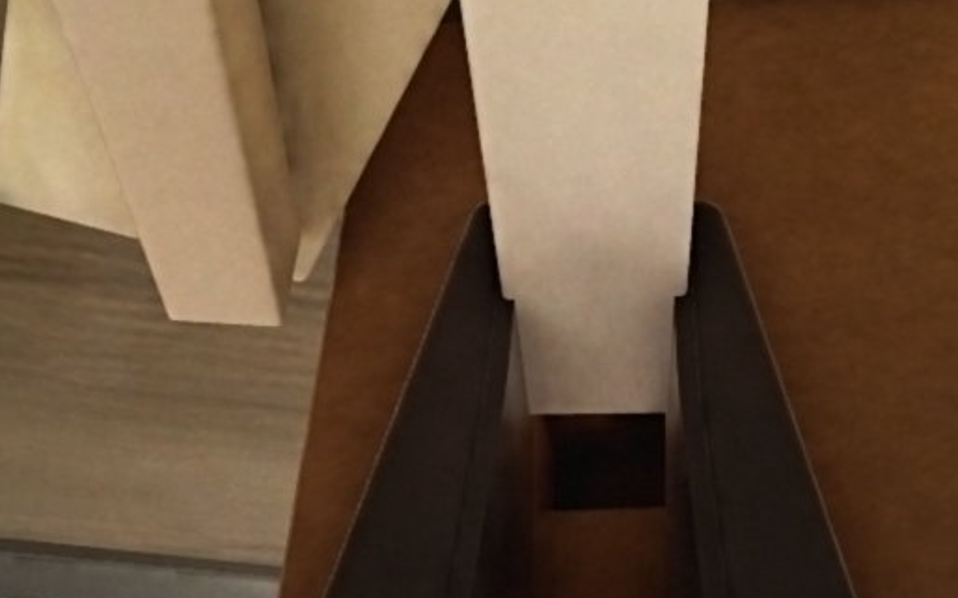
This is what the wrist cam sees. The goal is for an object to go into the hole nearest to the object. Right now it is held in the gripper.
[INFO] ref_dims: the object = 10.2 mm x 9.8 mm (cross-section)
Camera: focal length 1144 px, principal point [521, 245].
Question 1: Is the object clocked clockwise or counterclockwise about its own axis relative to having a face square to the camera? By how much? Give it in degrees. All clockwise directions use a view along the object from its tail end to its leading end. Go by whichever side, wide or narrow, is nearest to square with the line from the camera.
1° clockwise
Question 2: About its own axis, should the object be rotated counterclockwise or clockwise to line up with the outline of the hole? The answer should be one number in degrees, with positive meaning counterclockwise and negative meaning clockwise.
-1
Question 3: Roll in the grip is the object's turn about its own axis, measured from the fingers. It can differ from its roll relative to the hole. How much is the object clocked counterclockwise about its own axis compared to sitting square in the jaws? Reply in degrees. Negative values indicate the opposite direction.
1
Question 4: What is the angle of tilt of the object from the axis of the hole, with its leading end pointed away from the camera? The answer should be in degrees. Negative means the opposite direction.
0
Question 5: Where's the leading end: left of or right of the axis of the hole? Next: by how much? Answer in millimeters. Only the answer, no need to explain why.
0.5 mm right
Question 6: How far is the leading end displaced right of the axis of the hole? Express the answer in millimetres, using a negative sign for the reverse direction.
0.5
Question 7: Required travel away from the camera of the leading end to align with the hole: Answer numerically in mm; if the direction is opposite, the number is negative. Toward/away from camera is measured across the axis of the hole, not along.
1.9
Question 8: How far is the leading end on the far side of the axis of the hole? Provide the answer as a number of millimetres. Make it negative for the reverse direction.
-1.9
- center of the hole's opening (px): [607, 429]
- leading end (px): [598, 351]
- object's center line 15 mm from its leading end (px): [593, 208]
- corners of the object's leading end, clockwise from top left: [524, 292], [672, 290], [679, 415], [519, 416]
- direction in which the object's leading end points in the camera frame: [0.07, 0.61, 0.79]
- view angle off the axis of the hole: 28°
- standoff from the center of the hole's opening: 14.6 mm
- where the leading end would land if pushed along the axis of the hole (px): [618, 450]
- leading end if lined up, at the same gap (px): [586, 328]
